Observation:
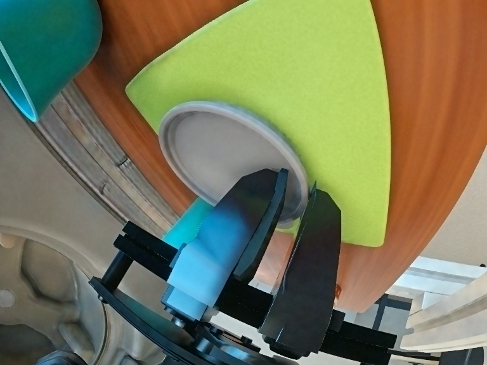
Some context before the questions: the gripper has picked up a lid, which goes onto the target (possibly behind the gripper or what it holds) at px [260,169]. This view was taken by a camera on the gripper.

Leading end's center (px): [233, 164]
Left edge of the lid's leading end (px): [172, 128]
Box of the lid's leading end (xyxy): [172, 100, 307, 210]
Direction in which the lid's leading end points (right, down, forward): [0.44, -0.74, 0.51]
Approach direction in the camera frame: [0.44, -0.75, 0.49]
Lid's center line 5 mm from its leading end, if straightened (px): [227, 174]
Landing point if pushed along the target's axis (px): [236, 161]
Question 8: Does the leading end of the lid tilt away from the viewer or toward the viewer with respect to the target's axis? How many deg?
1 deg away
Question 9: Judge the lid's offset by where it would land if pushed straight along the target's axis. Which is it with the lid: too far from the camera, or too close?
Too far from the camera, 4.4 mm.
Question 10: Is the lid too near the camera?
No
